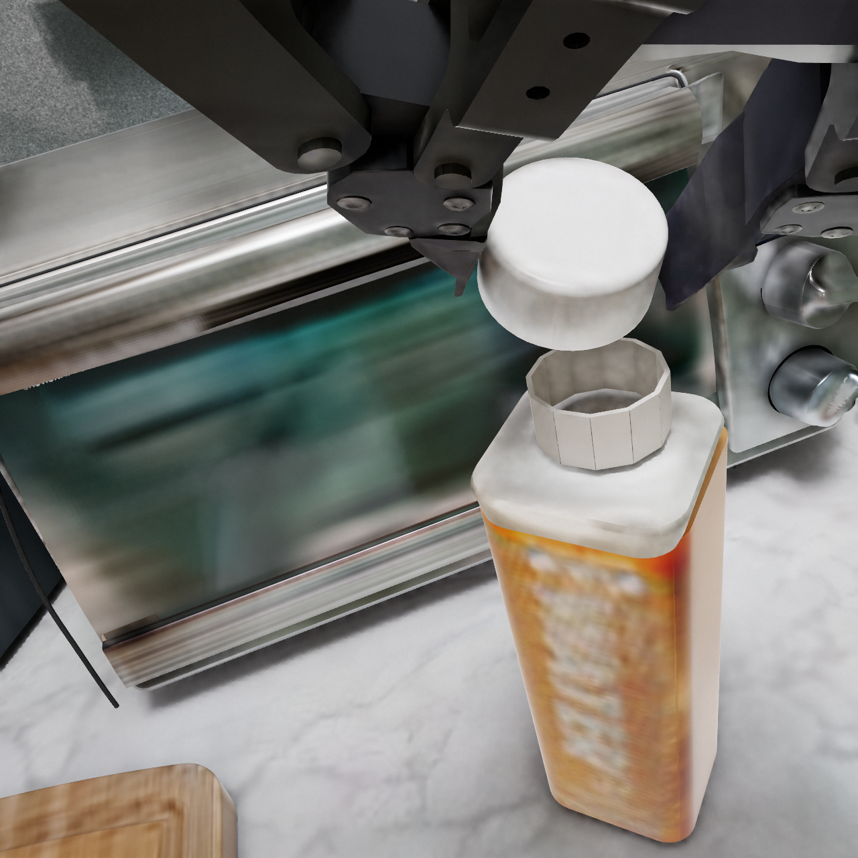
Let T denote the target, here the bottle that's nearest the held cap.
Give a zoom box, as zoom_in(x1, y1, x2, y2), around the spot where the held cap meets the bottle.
zoom_in(360, 70, 720, 430)
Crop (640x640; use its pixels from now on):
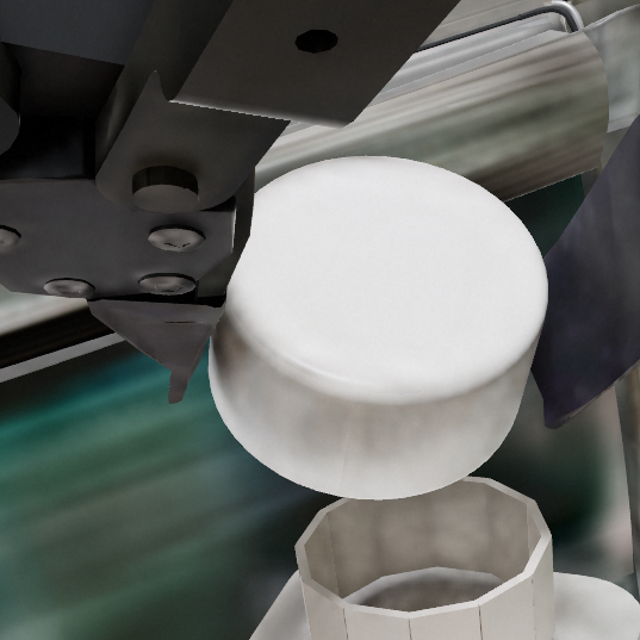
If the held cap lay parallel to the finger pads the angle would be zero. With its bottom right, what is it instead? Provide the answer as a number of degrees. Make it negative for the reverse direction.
0
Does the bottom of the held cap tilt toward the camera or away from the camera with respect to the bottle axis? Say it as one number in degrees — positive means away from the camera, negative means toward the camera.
22
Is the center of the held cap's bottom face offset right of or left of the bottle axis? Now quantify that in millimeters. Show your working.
Bottom at [362, 379], bottle at [419, 541]
Gap along the axis ≈ 27.4 mm
Pushed straight on, it lands at [382, 544]
Its miss has a component of 37.4 px left
Scale that way ≈ 6.93 px/mm
Offset = 37.4 / 6.93 = 5.4 mm
Answer: left, 5.4 mm
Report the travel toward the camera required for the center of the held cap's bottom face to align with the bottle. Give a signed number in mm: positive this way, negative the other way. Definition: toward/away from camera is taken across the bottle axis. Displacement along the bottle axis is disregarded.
0.5
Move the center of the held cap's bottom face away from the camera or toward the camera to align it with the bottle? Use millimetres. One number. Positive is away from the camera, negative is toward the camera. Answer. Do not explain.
-0.5
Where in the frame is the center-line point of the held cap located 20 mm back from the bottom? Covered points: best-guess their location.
[385, 271]
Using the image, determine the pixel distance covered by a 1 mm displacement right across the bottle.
7.0
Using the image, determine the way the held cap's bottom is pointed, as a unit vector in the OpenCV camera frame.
[0.00, 0.51, 0.86]
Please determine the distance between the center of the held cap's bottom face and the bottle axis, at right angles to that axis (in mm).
5.4 mm
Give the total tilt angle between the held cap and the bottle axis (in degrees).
25°
